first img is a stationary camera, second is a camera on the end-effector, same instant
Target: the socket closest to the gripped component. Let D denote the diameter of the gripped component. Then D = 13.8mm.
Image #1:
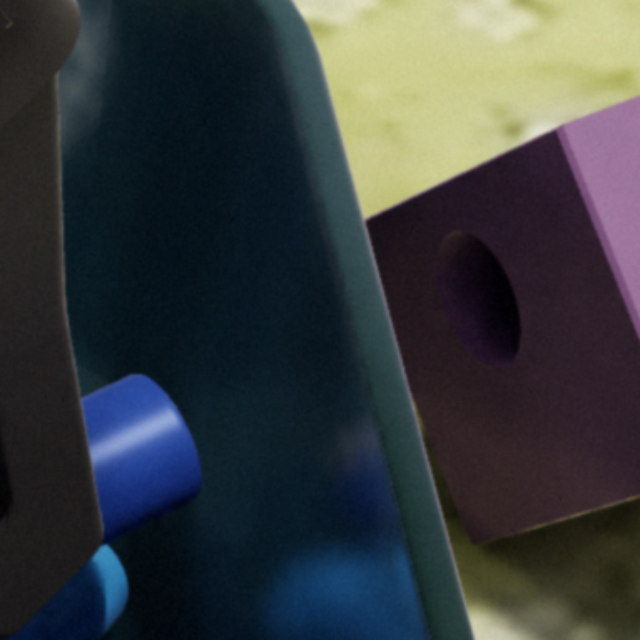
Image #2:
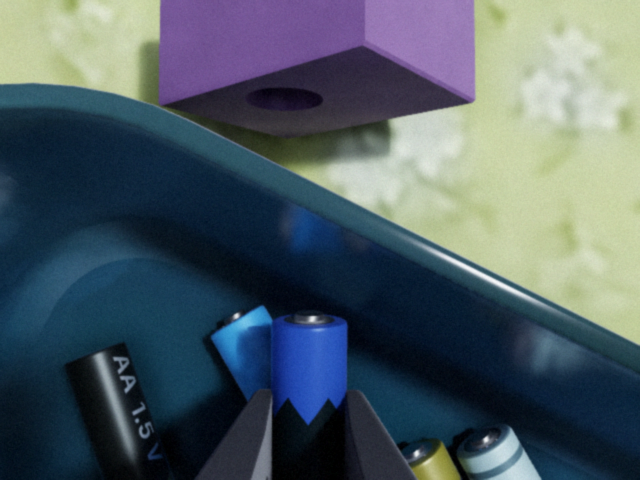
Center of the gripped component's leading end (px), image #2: (309, 312)
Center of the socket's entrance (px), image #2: (284, 100)

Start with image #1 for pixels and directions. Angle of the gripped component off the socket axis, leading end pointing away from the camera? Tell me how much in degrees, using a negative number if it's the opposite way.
-4
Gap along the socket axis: 40.0 mm
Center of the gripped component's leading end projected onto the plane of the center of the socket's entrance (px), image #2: (309, 95)
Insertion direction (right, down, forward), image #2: [0.00, -1.00, 0.05]

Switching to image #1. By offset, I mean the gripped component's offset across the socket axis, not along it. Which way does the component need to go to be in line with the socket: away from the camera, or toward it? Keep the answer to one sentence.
It needs to go away from the camera.

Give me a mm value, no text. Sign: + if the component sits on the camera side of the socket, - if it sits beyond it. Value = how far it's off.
5.5
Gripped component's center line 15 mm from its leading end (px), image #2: (308, 393)
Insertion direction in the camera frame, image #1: [0.83, -0.33, 0.46]
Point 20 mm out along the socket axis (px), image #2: (283, 204)
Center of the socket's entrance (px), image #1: (478, 299)
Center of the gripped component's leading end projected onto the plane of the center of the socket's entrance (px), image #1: (506, 299)
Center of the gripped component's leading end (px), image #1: (178, 429)
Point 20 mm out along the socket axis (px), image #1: (318, 362)

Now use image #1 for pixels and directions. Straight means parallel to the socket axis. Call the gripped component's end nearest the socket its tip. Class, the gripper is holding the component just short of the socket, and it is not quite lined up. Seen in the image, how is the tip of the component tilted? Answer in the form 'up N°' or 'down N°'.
up 4°

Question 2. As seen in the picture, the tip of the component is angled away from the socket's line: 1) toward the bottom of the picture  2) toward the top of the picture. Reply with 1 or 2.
2
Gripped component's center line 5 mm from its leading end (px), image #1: (135, 450)

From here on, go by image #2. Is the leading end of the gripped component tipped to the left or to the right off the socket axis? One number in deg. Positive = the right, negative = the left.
0

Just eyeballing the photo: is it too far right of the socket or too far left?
It's too far right.
